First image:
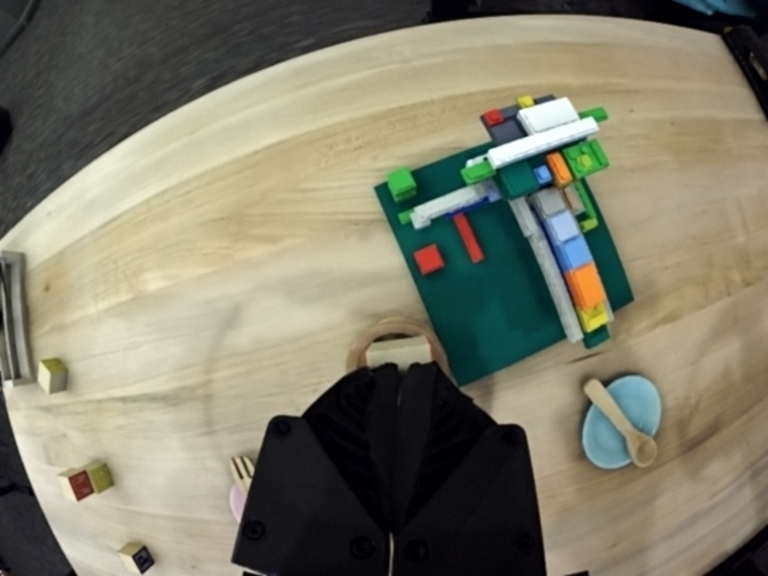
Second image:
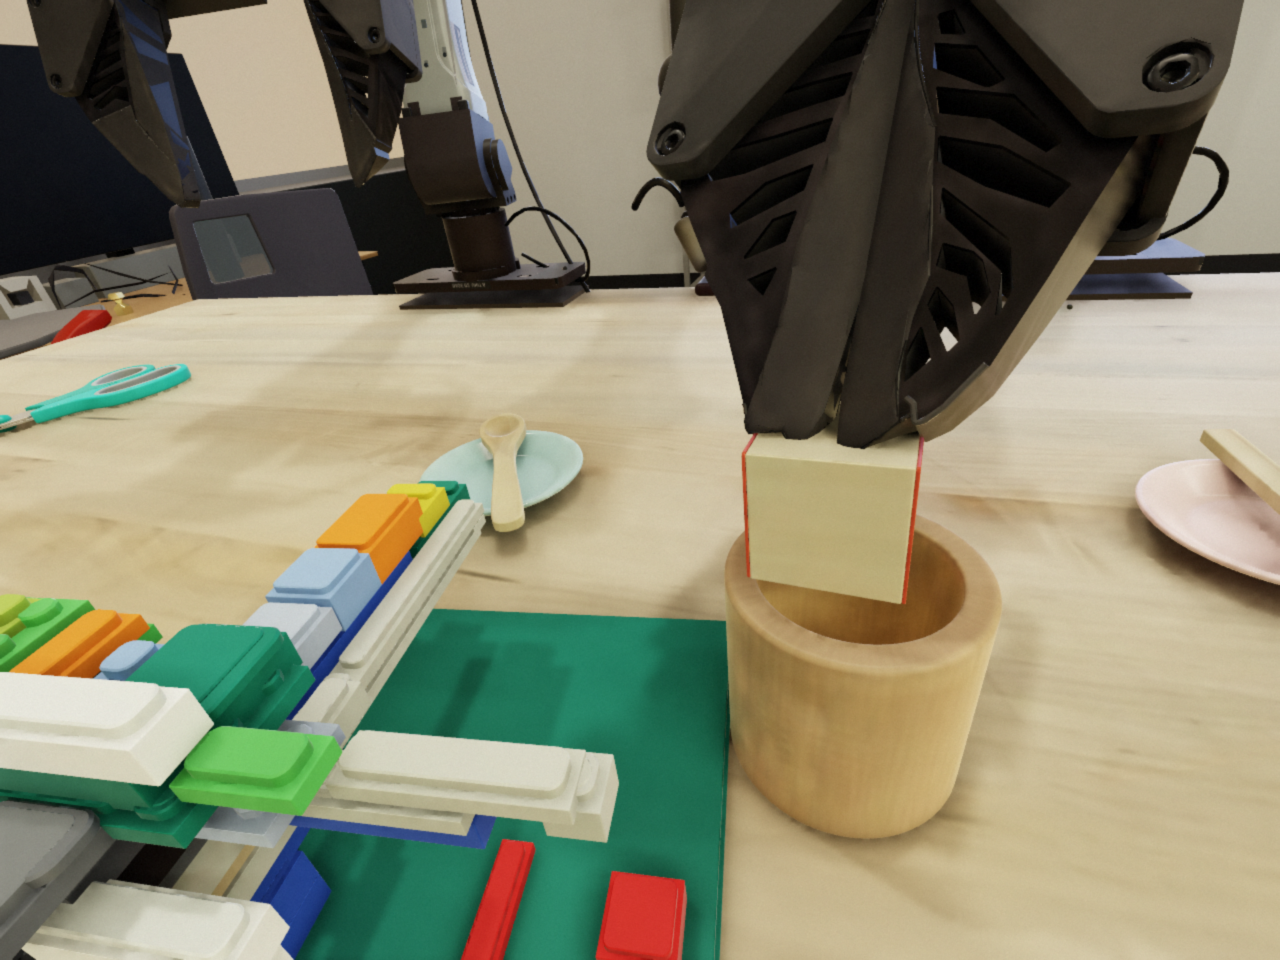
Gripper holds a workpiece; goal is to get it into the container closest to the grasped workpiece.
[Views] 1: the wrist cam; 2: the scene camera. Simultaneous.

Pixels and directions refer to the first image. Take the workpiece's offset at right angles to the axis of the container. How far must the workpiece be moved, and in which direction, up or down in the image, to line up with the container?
5.6 mm down
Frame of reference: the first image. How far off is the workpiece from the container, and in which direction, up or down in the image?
5.6 mm up
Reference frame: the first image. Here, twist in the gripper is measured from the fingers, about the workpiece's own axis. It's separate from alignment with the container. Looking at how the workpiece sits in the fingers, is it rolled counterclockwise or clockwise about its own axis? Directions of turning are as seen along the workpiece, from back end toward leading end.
counterclockwise
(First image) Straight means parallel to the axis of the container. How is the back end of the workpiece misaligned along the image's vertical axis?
Tilted down
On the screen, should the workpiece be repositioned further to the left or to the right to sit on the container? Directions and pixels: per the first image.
It should be repositioned further to the left.
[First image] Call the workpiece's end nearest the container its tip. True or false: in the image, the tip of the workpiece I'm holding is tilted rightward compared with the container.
False
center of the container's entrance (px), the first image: [396, 372]
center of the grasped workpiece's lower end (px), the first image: [402, 366]
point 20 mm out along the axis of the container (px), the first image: [394, 381]
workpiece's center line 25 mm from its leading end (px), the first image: [401, 377]
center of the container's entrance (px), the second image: [854, 569]
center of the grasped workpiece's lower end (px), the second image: [833, 549]
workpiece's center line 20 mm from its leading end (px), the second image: [836, 467]
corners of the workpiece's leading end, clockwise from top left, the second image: [779, 506], [914, 522], [905, 605], [746, 578]
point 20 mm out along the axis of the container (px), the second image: [862, 494]
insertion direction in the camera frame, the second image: [0.10, 0.85, 0.51]
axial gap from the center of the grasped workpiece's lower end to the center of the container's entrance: 0.0083 m
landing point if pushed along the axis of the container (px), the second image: [831, 579]
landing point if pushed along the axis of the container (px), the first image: [402, 363]
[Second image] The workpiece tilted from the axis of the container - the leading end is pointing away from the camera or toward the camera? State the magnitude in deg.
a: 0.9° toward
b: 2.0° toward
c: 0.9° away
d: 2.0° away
b
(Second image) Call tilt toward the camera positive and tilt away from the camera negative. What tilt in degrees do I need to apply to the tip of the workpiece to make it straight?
-2.0°
